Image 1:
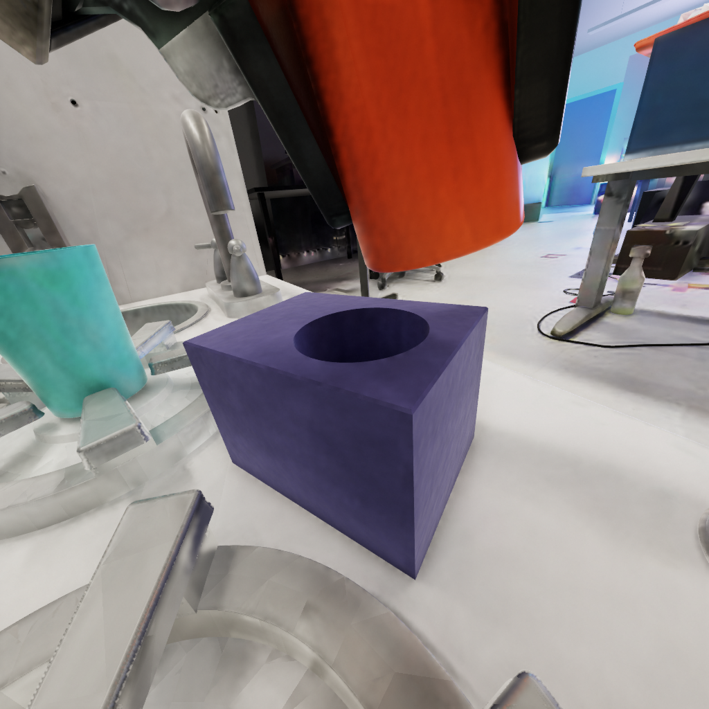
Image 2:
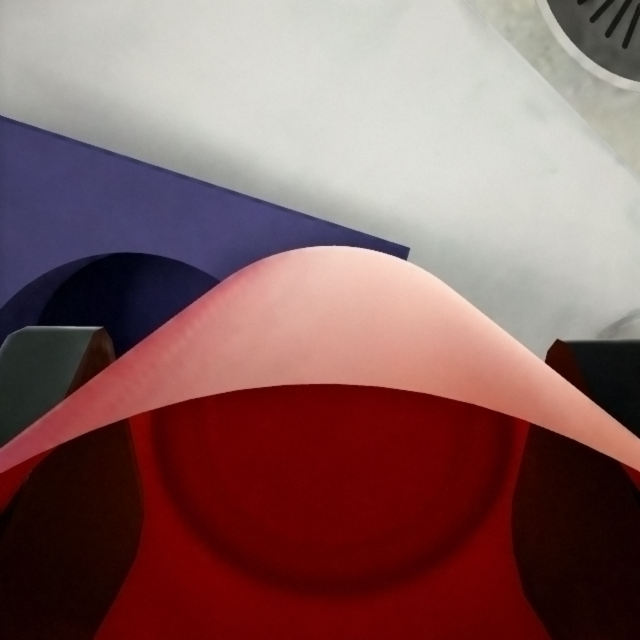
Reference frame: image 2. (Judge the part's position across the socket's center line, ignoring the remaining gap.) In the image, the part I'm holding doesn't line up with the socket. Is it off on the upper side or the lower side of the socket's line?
upper

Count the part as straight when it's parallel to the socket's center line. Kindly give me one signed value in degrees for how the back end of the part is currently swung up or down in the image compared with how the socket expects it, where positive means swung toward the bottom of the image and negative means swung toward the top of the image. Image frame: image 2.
+4°

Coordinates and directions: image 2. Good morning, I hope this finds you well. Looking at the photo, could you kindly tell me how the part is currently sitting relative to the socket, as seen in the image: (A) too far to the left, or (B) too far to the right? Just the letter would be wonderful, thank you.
B

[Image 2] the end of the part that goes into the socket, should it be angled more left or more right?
left
